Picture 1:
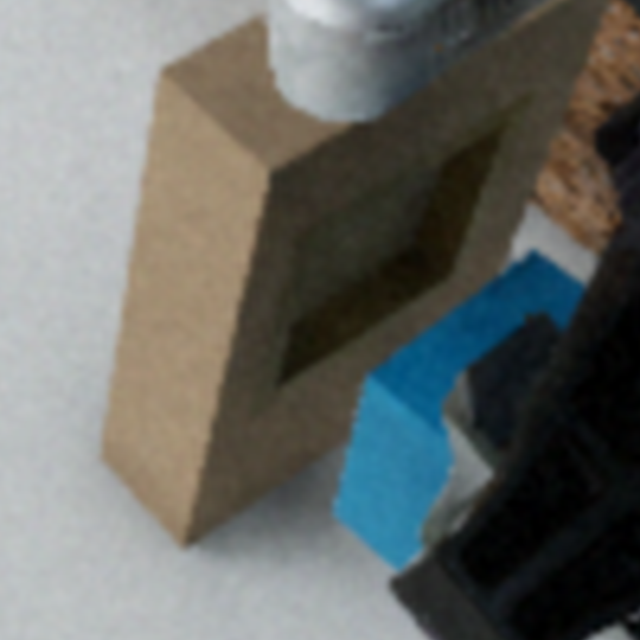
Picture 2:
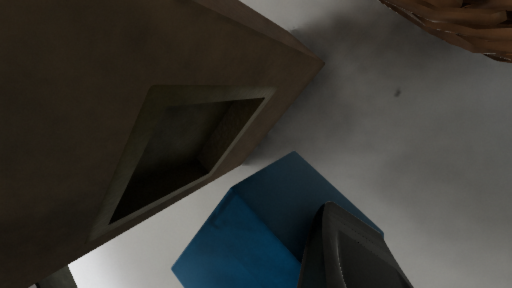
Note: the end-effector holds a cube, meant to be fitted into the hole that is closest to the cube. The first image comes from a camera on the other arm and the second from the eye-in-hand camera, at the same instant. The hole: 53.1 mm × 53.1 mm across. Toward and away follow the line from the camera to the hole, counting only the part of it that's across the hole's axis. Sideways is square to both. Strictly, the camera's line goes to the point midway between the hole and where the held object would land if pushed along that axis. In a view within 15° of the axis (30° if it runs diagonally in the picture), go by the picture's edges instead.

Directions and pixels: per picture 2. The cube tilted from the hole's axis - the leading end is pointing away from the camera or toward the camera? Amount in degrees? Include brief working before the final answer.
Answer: Leading end at [238, 203]
30 mm back along its center line: [290, 261]
If it were straight, that would be at [289, 260]
The difference has a component of 1.7 px toward the camera
At about 0.71 px/mm, that's 1.7 / 0.71 = 2.4 mm
Its tail end leans asin(2.4 / 30) = 5° that way, so its leading end points away from the camera
Answer: 5° away
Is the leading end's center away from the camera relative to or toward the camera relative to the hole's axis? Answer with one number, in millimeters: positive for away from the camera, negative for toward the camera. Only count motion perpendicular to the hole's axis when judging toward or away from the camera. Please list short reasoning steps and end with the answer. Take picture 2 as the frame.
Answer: Picture 2: leading end at [238, 203], hole at [196, 153]
Picture 1: leading end at [430, 383], hole at [387, 259]
Let g be the gap along the axis, d the offset away from picture 2's camera, and s the offset to the right in picture 2
s ≈ -0.6 mm
In picture 2 it looks 26.7 mm out along the axis: 0.94 g + 0.33 d = 26.7
In picture 1 it looks 12.7 mm across the axis (down is positive): 0.98 d - 0.22 s = 12.7
Solving: g = 23.9 mm, d = 12.8 mm
Answer: 12.8
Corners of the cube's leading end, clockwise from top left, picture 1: [365, 374], [534, 246], [487, 390], [330, 515]
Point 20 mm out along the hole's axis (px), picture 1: [458, 323]
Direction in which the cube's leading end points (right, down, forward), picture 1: [-0.62, -0.56, 0.56]
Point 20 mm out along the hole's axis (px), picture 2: [230, 192]
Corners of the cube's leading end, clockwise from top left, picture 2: [230, 186], [294, 149], [241, 211], [169, 269]
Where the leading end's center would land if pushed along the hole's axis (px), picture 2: [201, 162]
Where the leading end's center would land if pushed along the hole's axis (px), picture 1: [348, 305]
